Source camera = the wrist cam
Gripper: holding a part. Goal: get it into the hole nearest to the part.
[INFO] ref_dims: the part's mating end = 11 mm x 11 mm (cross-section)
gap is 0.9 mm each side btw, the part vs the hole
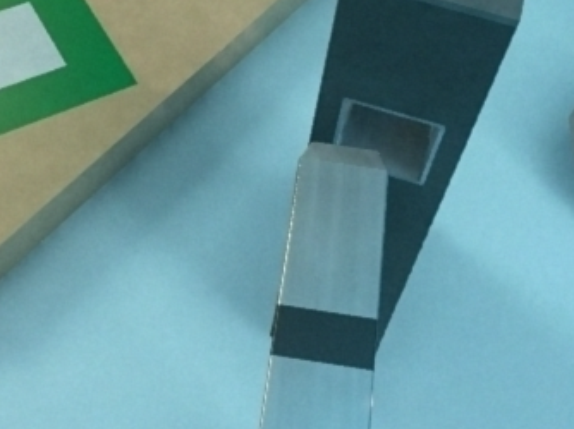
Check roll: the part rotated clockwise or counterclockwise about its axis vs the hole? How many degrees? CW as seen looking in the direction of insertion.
counterclockwise, 2°
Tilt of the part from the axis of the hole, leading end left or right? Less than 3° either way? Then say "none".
left
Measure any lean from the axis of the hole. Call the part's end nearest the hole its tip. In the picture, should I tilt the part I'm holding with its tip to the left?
No
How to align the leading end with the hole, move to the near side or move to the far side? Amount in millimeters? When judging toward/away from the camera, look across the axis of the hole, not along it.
far side, 5 mm
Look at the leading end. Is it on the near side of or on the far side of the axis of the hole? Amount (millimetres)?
near side, 5 mm
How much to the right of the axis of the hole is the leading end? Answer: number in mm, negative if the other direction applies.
-5
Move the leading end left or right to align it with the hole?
right
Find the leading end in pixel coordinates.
(340, 164)
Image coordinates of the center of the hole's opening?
(384, 143)
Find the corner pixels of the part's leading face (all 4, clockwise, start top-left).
(308, 137), (382, 147), (371, 189), (301, 179)
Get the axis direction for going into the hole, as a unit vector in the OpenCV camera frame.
[0.29, -0.75, 0.59]
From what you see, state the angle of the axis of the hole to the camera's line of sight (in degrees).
51°
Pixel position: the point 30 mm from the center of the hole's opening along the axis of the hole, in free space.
(330, 333)
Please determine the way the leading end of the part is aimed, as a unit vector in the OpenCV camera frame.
[0.14, -0.78, 0.61]
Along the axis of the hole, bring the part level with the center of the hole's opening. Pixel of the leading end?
(357, 111)
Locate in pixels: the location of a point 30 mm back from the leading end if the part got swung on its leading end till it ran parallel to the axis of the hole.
(274, 375)
